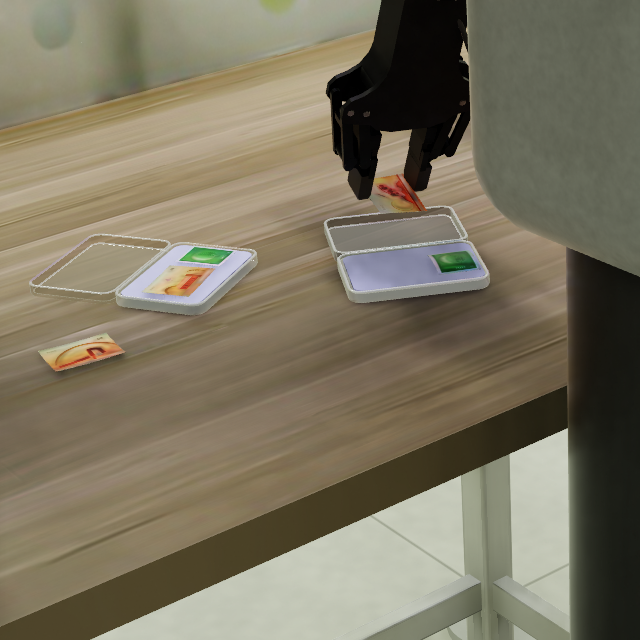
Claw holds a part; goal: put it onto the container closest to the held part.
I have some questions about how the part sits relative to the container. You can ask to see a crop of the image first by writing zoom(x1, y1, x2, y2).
zoom(300, 130, 600, 430)
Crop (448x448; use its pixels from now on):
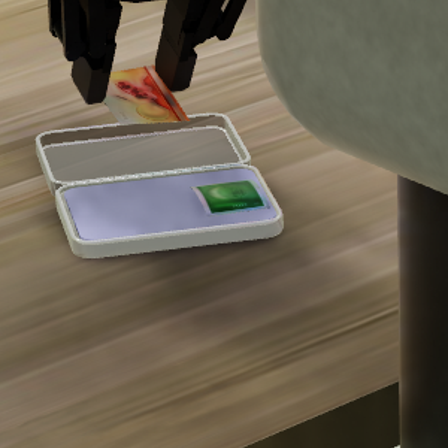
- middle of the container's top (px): [153, 175]
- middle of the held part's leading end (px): [136, 98]
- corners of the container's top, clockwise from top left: [32, 133], [225, 111], [288, 222], [74, 247]
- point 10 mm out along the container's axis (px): [152, 152]
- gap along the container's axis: 28.3 mm
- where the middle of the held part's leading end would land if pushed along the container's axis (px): [140, 163]

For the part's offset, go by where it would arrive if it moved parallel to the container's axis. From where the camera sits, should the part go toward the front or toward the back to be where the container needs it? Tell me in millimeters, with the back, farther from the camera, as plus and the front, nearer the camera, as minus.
-12.9 mm

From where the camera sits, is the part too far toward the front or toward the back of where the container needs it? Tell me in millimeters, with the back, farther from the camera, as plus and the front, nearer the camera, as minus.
+12.9 mm

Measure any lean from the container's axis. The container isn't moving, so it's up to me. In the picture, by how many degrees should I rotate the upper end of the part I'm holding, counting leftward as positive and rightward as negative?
9°

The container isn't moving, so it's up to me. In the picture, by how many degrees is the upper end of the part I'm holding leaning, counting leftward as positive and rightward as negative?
-9°

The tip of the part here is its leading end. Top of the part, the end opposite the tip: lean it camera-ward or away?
Away

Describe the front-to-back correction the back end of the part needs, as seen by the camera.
Leaning away from the camera
